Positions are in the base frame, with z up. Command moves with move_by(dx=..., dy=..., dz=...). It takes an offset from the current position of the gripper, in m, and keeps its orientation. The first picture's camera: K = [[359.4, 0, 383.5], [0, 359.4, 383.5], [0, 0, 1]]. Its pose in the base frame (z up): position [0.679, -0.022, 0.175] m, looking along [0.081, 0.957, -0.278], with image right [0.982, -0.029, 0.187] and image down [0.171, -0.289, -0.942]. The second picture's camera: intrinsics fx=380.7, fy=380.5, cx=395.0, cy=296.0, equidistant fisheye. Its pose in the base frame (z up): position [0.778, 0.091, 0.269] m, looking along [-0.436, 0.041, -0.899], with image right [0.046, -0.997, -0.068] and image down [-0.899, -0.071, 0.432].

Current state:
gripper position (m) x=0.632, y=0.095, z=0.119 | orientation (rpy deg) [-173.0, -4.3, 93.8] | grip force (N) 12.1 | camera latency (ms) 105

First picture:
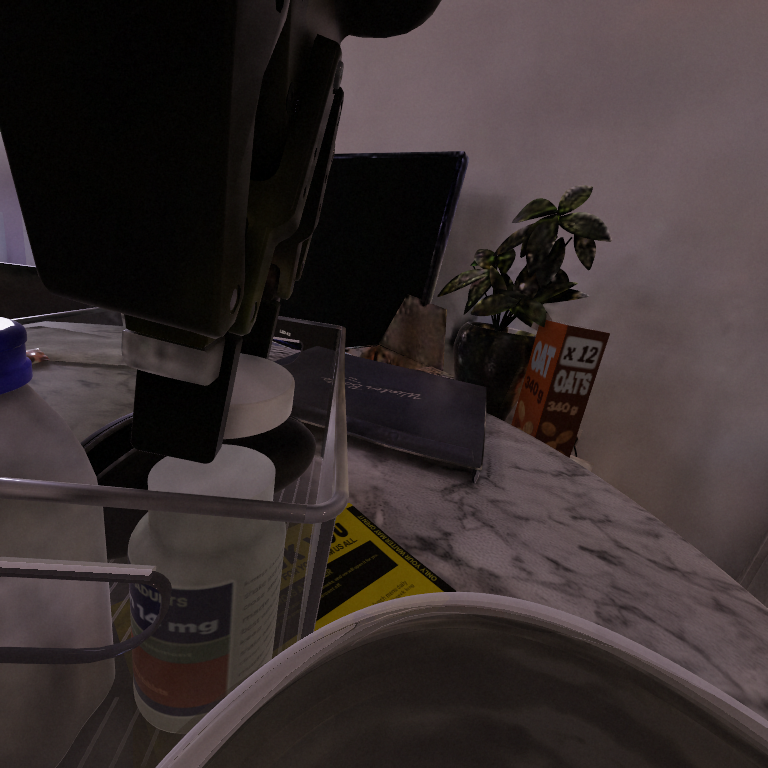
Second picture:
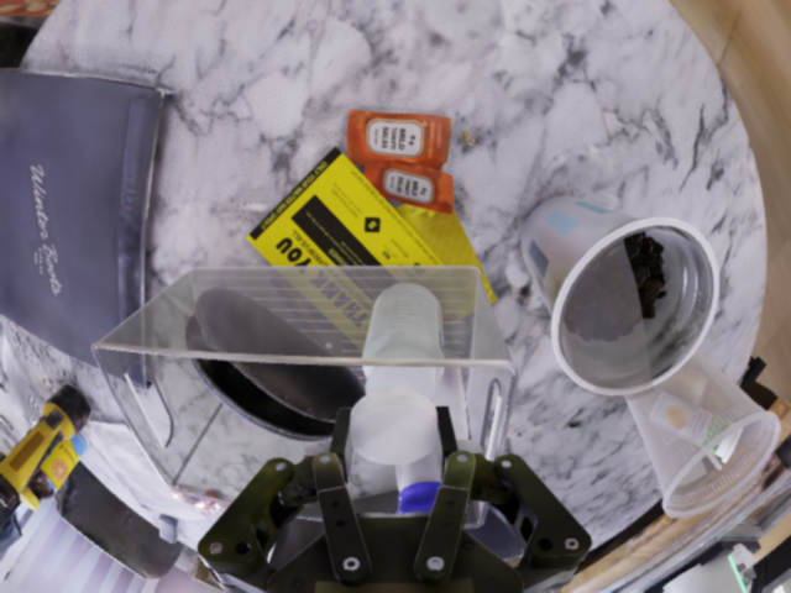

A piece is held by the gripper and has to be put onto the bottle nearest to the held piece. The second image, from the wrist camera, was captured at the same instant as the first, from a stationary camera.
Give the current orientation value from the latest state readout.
[-173.0, -4.3, 93.8]
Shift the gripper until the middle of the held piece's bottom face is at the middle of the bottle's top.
move_by(dx=0.000, dy=-0.002, dz=-0.025)
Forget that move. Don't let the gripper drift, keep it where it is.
move_by(dx=0.000, dy=0.000, dz=0.000)
